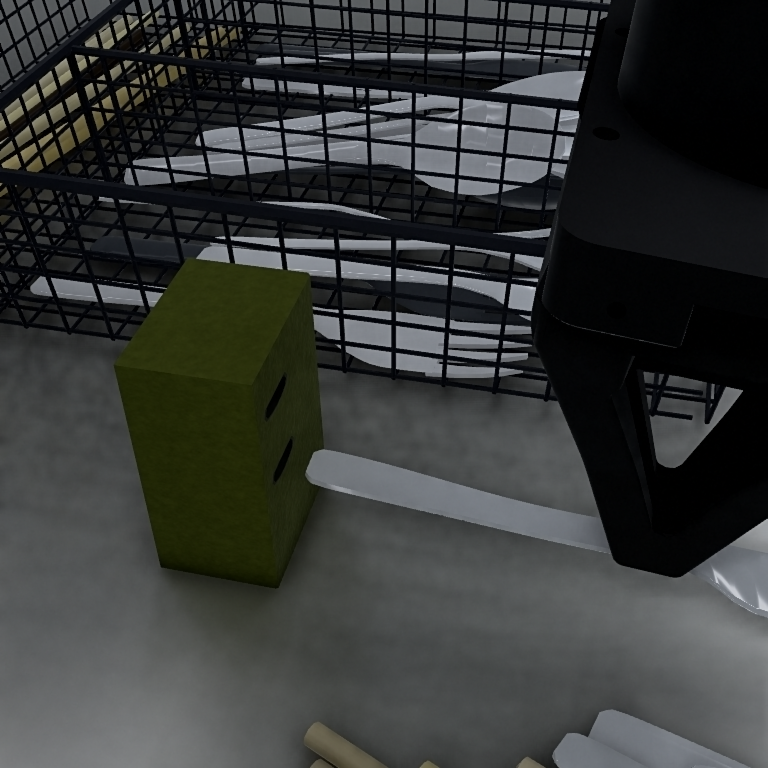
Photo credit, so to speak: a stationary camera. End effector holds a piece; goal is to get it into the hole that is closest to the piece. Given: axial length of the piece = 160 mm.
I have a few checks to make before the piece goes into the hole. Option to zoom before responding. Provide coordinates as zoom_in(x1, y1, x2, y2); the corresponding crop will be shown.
zoom_in(190, 280, 510, 600)
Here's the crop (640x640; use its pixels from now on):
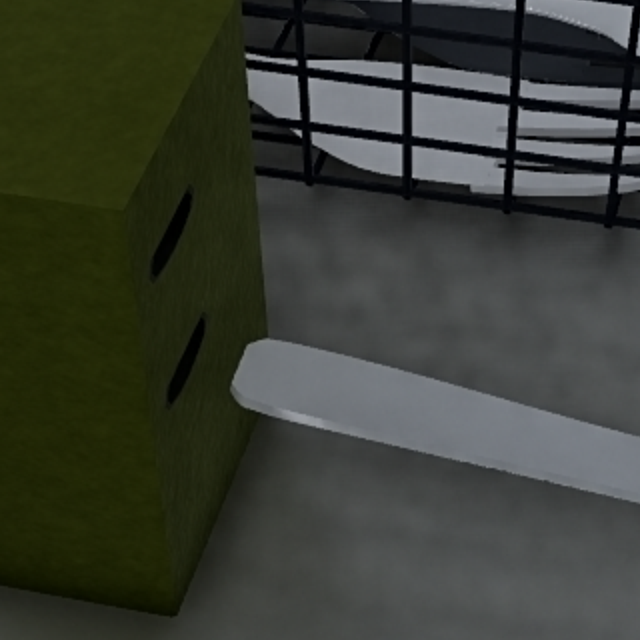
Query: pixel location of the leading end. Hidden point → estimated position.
[239, 367]
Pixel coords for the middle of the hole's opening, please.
[187, 362]
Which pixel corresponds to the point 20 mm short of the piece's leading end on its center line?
[412, 410]
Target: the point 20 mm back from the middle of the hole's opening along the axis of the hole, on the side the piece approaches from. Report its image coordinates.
[359, 390]
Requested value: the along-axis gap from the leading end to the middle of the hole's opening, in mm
6.0
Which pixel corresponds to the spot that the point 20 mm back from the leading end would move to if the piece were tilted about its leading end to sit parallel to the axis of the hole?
[413, 395]
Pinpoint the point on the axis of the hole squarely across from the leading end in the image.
[238, 370]
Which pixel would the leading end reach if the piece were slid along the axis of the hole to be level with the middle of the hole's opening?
[187, 359]
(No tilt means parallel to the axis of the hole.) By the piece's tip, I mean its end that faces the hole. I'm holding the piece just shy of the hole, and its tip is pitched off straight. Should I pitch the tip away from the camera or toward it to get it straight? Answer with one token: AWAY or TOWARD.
AWAY
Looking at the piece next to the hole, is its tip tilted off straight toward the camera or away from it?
Its tip is tilted off toward the camera.
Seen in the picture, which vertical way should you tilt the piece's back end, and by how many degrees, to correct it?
Up, 5°
